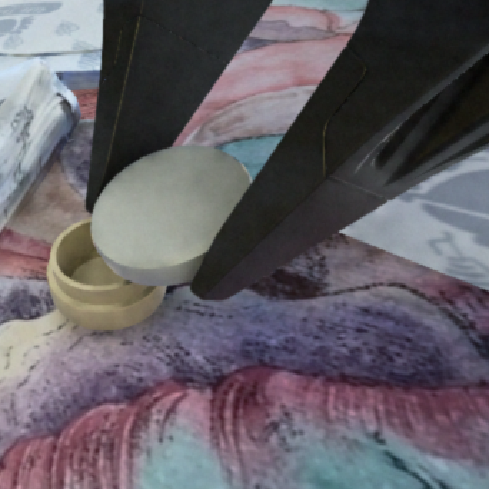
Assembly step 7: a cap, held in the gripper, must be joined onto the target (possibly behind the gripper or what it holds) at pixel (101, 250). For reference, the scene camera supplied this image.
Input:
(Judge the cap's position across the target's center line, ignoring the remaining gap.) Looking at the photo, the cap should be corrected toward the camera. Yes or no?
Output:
No
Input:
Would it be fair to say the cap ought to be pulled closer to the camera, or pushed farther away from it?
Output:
pushed
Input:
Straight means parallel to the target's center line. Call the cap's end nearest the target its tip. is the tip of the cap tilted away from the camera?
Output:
yes
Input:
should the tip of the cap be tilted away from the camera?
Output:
no
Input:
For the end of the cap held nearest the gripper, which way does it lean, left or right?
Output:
left
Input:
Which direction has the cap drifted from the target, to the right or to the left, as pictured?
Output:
It has drifted to the right.
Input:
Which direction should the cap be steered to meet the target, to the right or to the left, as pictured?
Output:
It should be steered to the left.
